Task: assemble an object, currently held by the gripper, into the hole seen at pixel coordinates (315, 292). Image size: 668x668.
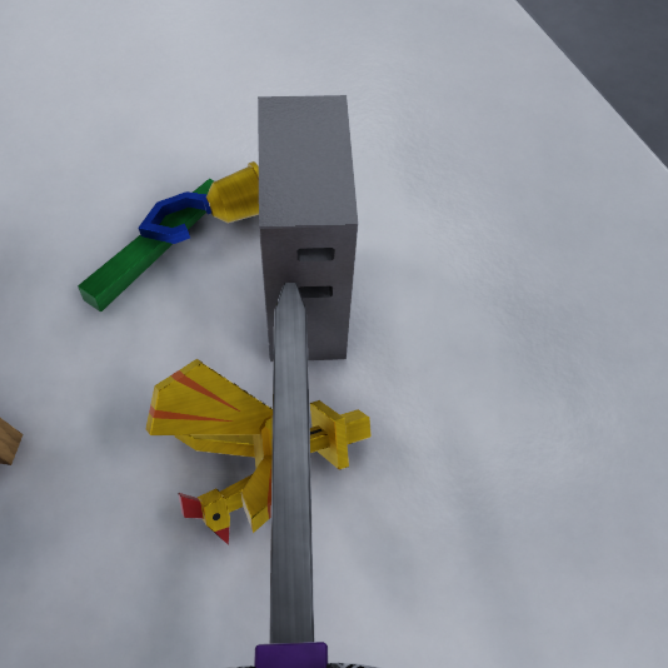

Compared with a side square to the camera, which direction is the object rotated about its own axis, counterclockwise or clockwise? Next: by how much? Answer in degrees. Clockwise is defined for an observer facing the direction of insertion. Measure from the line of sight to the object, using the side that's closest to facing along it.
Counterclockwise, 3°
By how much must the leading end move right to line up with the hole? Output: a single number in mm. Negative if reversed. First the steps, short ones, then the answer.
Leading end at (290, 286), hole at (315, 292)
Gap along the axis ≈ 1.1 mm
Pushed straight in, it lands at (290, 283)
Its miss has a component of 24.4 px left
Scale that way ≈ 3.13 px/mm
Offset = 24.4 / 3.13 = 7.8 mm
=> 7.8
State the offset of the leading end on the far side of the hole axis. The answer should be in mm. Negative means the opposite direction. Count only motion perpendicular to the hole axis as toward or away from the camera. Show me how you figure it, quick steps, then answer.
Leading end at (290, 286), hole at (315, 292)
Gap along the axis ≈ 1.1 mm
Pushed straight in, it lands at (290, 283)
Its miss has a component of 9.1 px towards the camera
Scale that way ≈ 1.84 px/mm
Offset = 9.1 / 1.84 = 4.9 mm
=> -4.9
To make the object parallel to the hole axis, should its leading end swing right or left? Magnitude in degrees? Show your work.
Leading end at (290, 286)
50 mm back along its center line: (291, 416)
If it were straight, that would be at (295, 430)
The difference has a component of 3.1 px left
At about 3.58 px/mm, that's 3.1 / 3.58 = 0.9 mm
Its tail end leans asin(0.9 / 50) = 1° that way, so its leading end points right
=> Left, 1°
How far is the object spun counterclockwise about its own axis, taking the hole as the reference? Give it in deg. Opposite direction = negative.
2
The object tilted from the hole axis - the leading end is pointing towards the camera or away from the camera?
Away
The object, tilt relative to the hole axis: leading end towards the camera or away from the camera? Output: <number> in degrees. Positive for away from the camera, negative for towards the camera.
9
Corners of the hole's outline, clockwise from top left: (297, 286), (333, 285), (332, 297), (297, 298)
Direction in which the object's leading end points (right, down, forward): [-0.03, -0.78, 0.63]
